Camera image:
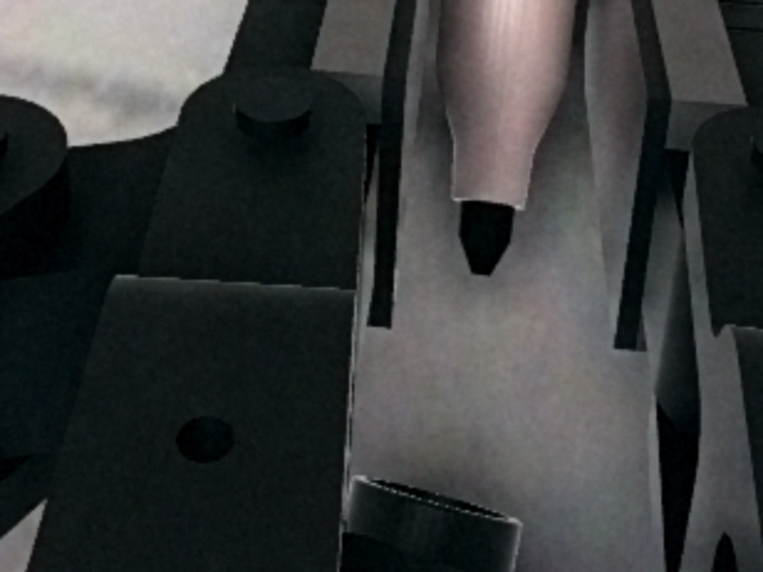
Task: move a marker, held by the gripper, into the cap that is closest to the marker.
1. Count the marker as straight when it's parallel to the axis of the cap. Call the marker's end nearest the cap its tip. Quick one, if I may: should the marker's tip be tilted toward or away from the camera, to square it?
Toward

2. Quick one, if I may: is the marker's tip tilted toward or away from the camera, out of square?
Away

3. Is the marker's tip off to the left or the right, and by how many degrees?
The right, 6°

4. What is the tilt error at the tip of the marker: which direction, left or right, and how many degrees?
Right, 6°

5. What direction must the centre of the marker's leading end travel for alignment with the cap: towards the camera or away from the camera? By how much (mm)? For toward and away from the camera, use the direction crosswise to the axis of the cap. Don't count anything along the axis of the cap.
Unclear from this view: somewhere between 6.0 mm away and 21.0 mm away. A closer look or another angle would help.
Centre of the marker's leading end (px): (480, 275)
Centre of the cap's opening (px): (436, 498)
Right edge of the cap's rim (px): (509, 518)
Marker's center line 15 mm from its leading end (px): (498, 100)
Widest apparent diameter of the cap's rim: 148 px
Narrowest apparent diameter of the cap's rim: 9 px
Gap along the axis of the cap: 18.4 mm
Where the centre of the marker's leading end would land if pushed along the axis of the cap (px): (434, 504)
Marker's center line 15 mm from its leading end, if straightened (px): (514, 105)
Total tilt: 7 degrees
